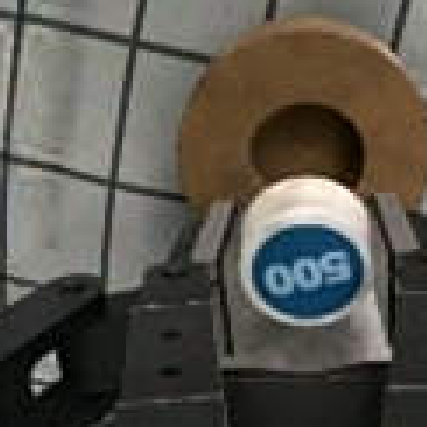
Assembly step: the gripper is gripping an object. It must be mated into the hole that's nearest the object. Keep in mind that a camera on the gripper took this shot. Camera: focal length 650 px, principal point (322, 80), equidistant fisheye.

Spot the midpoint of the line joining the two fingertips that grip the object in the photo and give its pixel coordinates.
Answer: (307, 244)
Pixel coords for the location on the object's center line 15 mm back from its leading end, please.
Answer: (307, 268)
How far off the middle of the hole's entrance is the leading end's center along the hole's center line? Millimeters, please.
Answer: Hard to tell from this far: about 17 to 36 mm. A closer look would settle it.
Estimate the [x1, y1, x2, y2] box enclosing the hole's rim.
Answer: [246, 101, 366, 212]
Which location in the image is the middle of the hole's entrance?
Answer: (306, 159)
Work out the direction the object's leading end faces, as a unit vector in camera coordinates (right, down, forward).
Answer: [-0.04, -0.27, 0.96]
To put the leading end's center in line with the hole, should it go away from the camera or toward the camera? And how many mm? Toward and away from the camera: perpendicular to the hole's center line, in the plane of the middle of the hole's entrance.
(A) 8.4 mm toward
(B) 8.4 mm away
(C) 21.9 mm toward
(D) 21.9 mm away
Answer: A
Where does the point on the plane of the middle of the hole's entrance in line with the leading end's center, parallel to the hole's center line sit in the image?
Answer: (304, 186)
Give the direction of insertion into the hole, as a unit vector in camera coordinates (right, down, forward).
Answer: [-0.05, -0.26, 0.96]
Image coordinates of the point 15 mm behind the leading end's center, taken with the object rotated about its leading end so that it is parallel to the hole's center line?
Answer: (308, 268)
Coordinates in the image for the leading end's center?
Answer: (306, 235)
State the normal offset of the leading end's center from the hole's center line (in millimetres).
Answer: 8.5 mm
